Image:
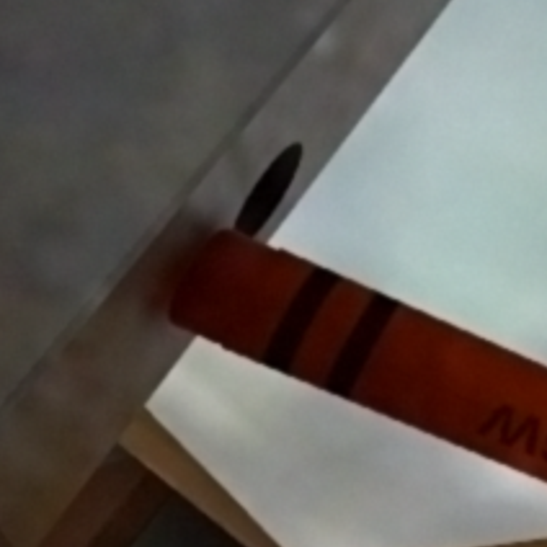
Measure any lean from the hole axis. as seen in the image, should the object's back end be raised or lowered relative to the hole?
it should be lowered.
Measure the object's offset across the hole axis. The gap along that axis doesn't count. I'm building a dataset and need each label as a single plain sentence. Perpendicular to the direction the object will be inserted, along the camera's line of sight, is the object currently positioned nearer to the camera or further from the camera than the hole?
It is positioned nearer to the camera.
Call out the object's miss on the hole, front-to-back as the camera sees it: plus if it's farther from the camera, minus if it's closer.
-7.1 mm
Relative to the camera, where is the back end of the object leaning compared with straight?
Away from the camera
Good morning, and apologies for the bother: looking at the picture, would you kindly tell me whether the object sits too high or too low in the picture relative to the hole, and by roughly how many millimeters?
Too low, by 7.3 mm
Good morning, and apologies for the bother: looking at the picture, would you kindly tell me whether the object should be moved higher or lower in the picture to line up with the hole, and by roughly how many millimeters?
Higher, by 7.3 mm
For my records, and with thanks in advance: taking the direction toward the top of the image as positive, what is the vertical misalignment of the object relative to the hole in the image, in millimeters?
-7.3 mm
